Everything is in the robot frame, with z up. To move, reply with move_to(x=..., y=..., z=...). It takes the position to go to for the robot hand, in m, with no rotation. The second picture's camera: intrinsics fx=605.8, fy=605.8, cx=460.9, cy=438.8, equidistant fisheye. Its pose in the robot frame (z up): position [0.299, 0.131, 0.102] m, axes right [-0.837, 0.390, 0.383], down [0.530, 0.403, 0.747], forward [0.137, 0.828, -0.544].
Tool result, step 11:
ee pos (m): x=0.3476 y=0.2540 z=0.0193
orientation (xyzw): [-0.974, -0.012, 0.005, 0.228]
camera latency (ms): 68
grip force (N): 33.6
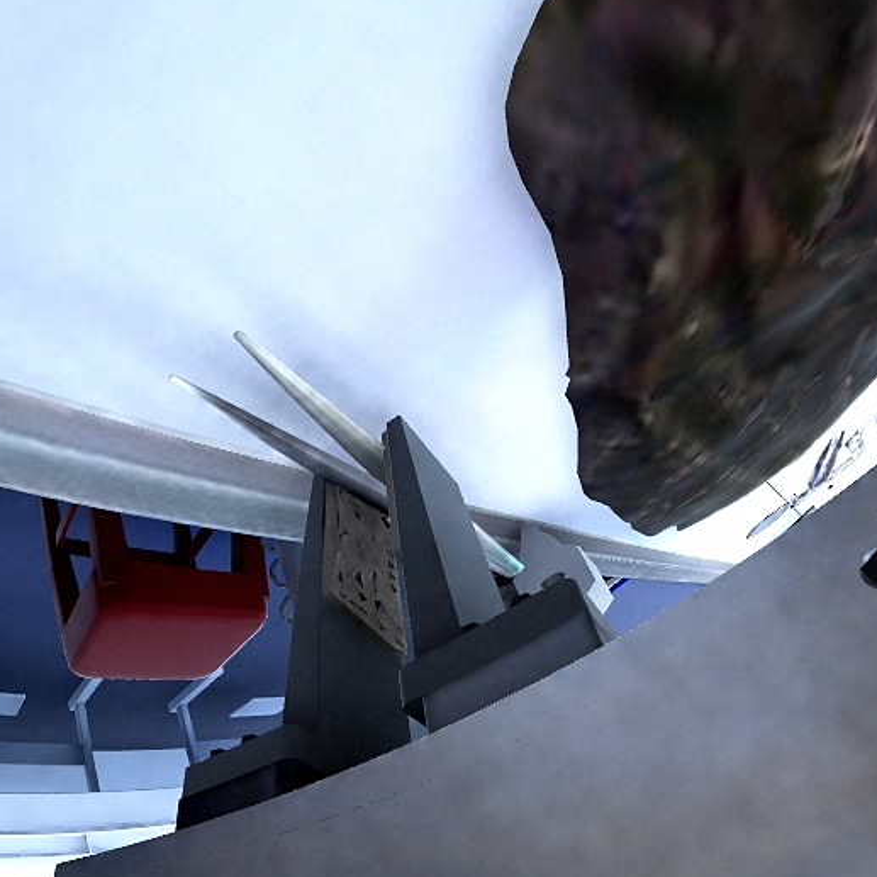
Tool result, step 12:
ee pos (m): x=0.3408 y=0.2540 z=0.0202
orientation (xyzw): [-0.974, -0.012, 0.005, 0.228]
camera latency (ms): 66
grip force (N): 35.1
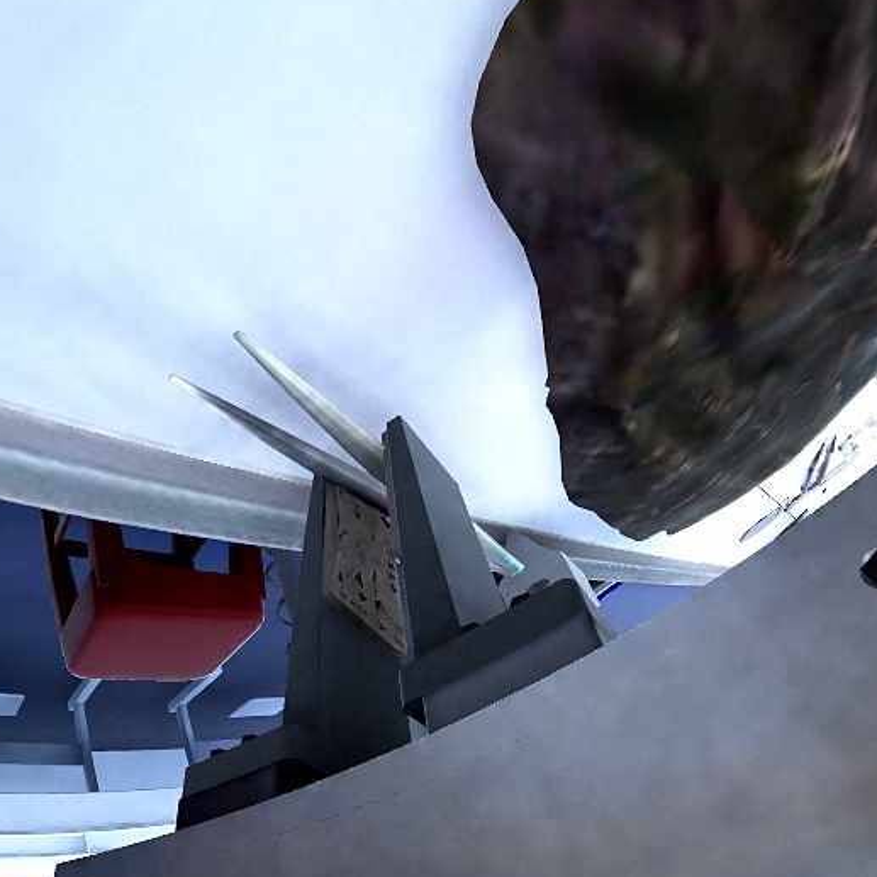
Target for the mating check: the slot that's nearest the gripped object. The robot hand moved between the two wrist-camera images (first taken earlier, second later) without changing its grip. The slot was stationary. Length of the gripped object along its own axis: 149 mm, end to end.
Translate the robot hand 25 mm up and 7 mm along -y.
move_to(x=0.3408, y=0.2470, z=0.0452)
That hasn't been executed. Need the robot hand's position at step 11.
x=0.3476 y=0.2540 z=0.0193
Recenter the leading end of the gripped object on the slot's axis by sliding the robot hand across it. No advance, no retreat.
move_to(x=0.3402, y=0.2540, z=0.0217)
